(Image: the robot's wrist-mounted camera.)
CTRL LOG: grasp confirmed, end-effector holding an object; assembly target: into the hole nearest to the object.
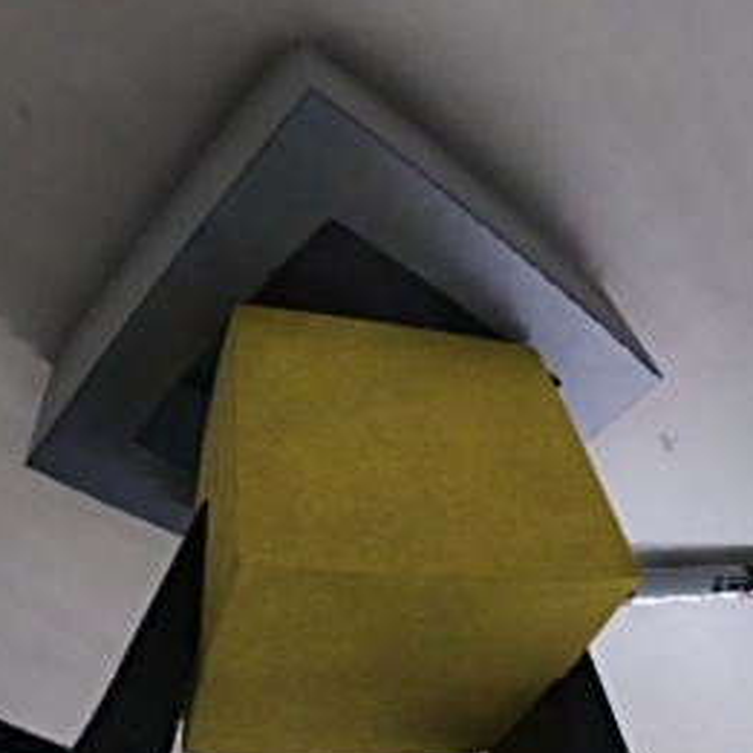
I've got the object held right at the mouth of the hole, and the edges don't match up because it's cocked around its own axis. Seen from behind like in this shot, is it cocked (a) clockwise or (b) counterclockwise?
b
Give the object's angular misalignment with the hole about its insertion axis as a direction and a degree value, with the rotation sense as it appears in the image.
anticlockwise 26 deg
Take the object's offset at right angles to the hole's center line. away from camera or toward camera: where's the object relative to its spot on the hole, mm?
away from camera, 6.8 mm
